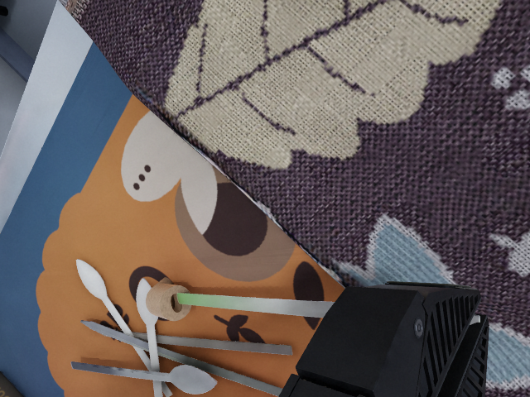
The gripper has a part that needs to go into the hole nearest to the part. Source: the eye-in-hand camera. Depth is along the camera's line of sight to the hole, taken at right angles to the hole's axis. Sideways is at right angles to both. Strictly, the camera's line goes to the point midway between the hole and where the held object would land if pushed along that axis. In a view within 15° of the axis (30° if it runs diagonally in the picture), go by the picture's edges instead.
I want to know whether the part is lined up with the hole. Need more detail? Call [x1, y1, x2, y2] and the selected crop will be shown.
[150, 240, 250, 340]
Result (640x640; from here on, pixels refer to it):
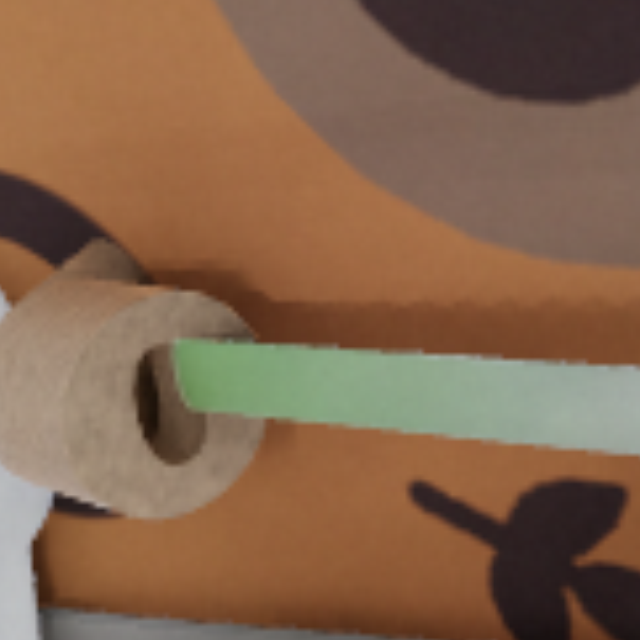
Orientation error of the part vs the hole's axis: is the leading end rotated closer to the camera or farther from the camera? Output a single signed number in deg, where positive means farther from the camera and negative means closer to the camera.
-10
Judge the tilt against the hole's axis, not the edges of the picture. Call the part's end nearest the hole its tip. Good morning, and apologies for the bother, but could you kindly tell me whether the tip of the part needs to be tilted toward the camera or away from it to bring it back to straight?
Away
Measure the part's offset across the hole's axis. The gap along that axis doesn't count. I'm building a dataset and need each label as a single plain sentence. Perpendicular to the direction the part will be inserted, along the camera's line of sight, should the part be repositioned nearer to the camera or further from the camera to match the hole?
It should be repositioned further from the camera.
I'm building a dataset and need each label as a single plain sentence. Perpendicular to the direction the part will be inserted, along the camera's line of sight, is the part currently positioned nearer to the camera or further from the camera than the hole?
It is positioned nearer to the camera.
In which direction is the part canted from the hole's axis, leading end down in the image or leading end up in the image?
Down
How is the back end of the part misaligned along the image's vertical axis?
Tilted up
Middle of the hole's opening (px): (169, 404)
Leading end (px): (183, 374)
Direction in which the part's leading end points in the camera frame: [-0.73, 0.15, 0.67]
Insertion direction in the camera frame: [-0.59, 0.15, 0.79]
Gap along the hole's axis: 0.007 m
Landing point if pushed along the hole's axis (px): (161, 369)
